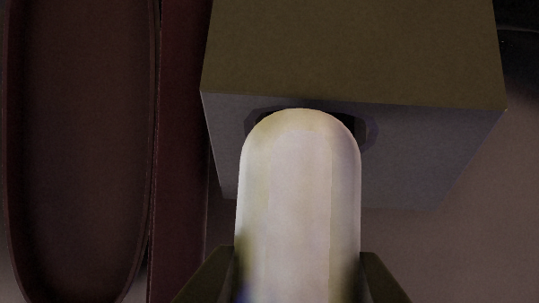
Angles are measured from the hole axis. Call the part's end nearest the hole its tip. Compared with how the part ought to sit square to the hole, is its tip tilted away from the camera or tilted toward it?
Toward it
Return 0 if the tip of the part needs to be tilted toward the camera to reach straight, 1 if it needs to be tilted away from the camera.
1
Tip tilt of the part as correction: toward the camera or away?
As correction, the tip should be tilted 12.9° away from the camera.
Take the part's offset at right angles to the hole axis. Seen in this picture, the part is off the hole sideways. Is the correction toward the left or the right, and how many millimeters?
Toward the right, 1.9 mm
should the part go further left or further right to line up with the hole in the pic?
further right
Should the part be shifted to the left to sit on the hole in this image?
No
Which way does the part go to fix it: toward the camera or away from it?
Away from the camera, 14.7 mm.
